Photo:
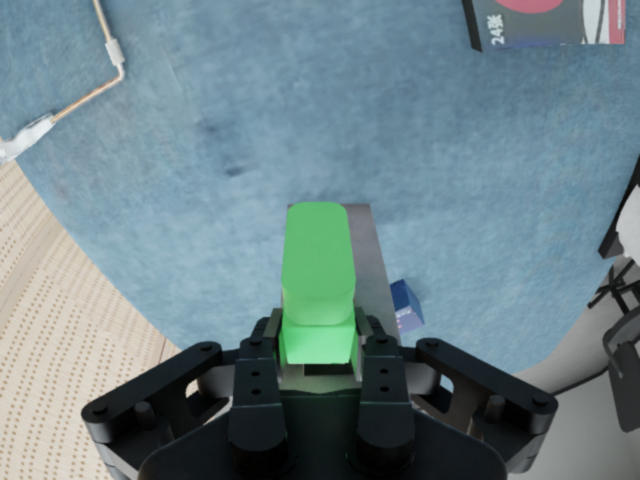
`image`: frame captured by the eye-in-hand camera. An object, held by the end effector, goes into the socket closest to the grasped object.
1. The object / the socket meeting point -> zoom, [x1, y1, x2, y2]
[240, 180, 470, 410]
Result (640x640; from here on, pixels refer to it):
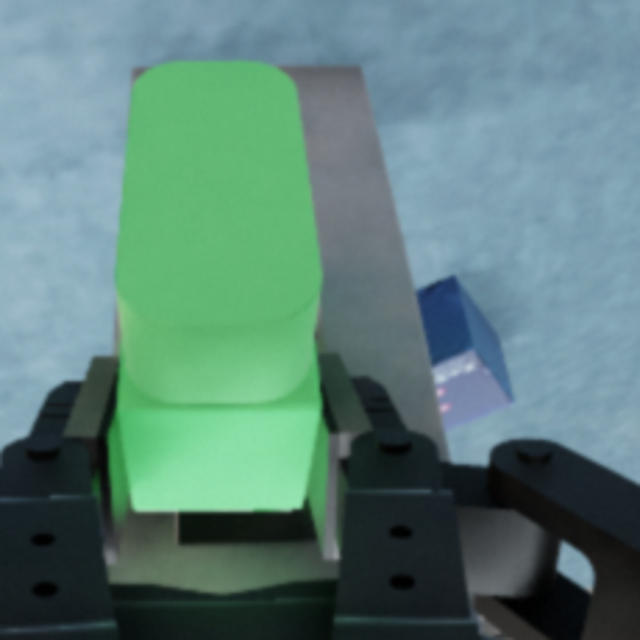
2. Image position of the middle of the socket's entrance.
(254, 399)
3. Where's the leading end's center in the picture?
(215, 373)
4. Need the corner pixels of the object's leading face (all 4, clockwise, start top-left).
(144, 259), (282, 258), (304, 511), (132, 513)
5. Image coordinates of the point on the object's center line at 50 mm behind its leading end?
(219, 197)
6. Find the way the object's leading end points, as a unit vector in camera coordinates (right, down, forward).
[-0.02, 0.74, 0.67]
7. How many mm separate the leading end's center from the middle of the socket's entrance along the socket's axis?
4.8 mm
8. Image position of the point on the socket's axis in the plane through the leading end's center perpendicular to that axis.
(255, 387)
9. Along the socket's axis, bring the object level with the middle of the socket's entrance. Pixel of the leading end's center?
(215, 386)
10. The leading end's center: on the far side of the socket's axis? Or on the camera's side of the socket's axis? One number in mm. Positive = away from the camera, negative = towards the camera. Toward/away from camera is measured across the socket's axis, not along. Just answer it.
3.0
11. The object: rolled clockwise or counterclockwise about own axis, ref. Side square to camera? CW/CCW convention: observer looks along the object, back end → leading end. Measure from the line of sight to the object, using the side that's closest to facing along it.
counterclockwise
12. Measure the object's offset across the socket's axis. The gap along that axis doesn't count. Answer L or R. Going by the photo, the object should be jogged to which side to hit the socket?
R
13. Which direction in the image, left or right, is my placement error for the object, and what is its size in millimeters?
Left, 8.1 mm
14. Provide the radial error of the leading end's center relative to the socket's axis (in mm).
8.6 mm
